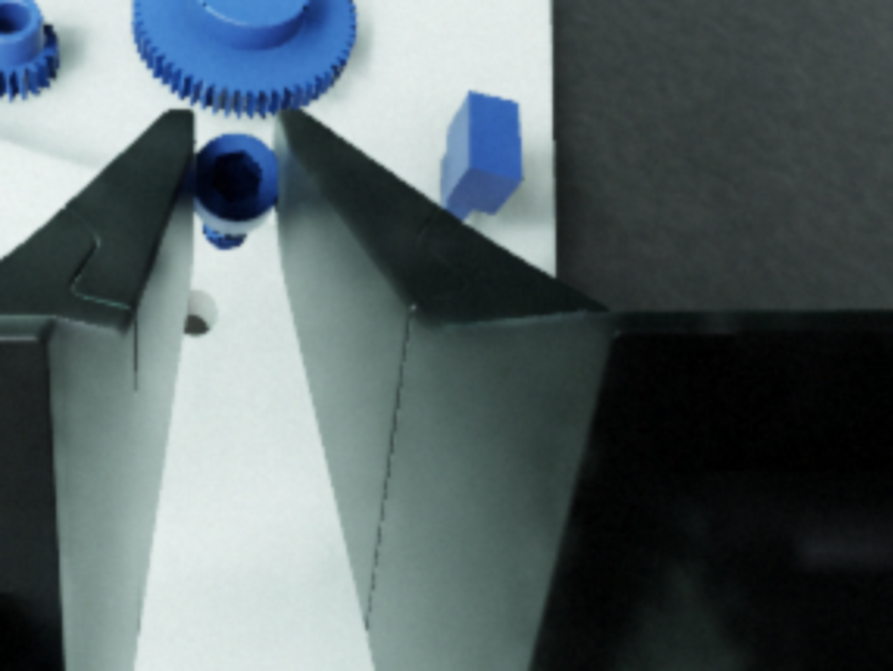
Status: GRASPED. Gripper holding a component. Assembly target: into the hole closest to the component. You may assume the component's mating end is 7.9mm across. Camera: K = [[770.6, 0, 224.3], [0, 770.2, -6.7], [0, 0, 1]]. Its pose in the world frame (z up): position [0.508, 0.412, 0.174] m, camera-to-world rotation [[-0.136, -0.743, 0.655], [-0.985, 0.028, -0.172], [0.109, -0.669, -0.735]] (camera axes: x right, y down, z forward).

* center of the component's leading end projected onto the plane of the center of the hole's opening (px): [206, 304]
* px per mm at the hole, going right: 5.1
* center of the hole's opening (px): [195, 311]

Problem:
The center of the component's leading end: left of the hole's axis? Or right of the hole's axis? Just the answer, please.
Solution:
right
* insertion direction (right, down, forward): [-0.11, 0.67, 0.74]

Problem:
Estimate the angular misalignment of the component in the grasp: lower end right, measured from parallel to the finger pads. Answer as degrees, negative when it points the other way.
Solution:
0.0

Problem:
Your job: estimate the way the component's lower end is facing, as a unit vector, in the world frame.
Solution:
[0.20, -0.08, -0.98]

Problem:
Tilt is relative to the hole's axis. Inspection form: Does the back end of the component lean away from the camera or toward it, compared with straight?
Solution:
The back end leans 12.6° toward the camera.

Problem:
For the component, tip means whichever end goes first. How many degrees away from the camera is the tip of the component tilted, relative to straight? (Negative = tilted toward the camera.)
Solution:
12.6°

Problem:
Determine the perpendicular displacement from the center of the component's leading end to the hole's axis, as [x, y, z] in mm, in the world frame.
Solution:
[-1.3, 2.4, 0.0]
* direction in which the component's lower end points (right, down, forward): [-0.05, 0.50, 0.86]

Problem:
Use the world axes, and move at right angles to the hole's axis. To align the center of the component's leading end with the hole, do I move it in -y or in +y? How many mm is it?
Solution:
2 mm +y
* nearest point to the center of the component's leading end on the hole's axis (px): [212, 233]
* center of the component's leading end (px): [225, 225]

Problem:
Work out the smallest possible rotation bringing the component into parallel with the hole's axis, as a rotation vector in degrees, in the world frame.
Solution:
[5, 12, 0]
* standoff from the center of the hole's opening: 35 mm

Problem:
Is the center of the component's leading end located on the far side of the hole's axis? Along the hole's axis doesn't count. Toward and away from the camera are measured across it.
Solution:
yes
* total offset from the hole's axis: 3 mm
